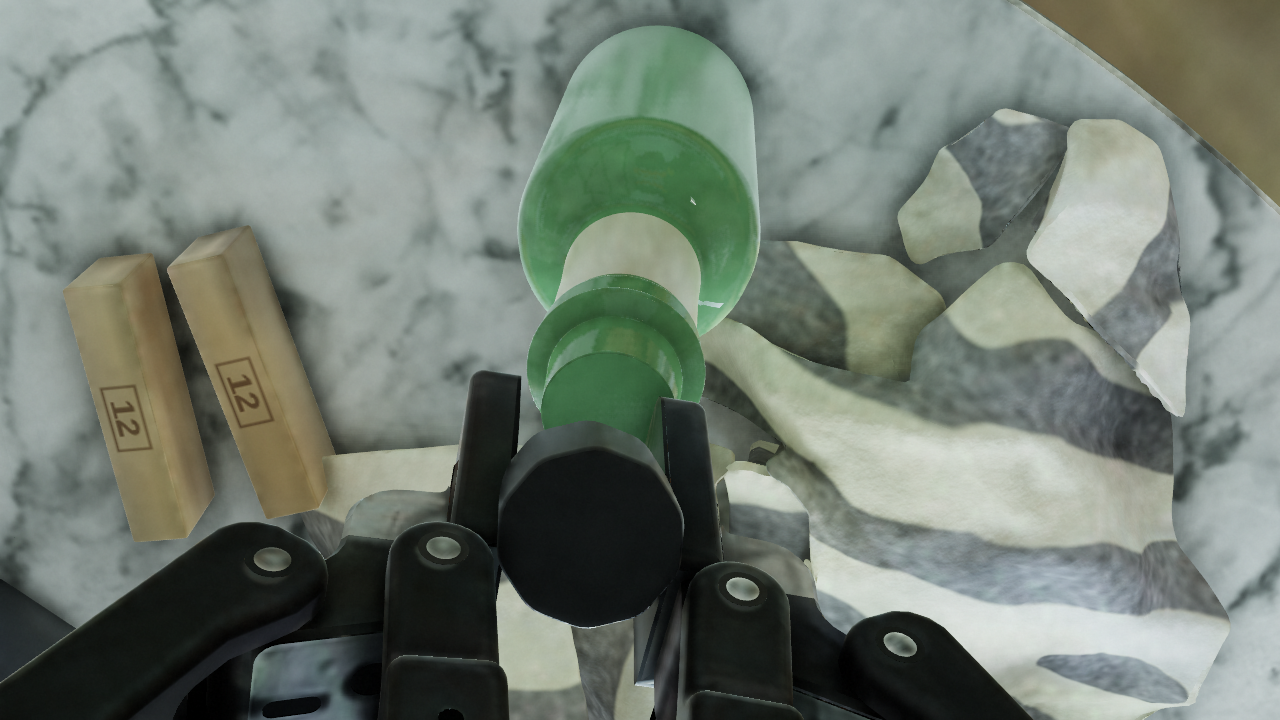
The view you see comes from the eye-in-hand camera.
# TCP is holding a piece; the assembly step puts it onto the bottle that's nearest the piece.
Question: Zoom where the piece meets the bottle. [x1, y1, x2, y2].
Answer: [400, 260, 780, 640]
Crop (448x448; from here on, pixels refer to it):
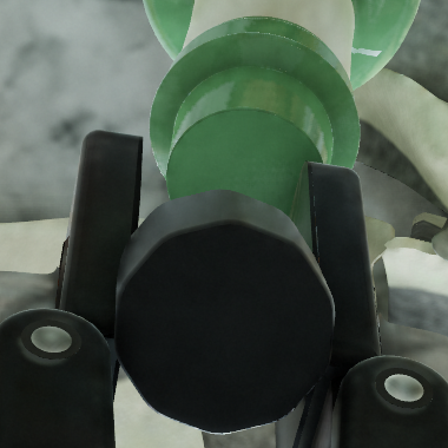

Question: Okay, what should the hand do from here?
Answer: Swing the piece's back end 5.5 degrees left and 13.2 degrees to the far side, pivoting on its leading end. Move the piece 1 mm right and 1 mm to the far side. Then push it straight on.

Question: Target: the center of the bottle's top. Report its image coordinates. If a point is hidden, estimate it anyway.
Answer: [246, 182]

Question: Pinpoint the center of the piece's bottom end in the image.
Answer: [216, 289]

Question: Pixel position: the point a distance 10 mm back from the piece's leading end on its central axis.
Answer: [221, 317]

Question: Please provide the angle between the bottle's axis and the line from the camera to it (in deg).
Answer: 25.6 degrees

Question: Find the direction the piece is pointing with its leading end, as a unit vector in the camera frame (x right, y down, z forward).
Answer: [-0.08, -0.19, 0.98]

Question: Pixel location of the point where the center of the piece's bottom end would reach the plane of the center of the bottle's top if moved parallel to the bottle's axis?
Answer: [238, 171]
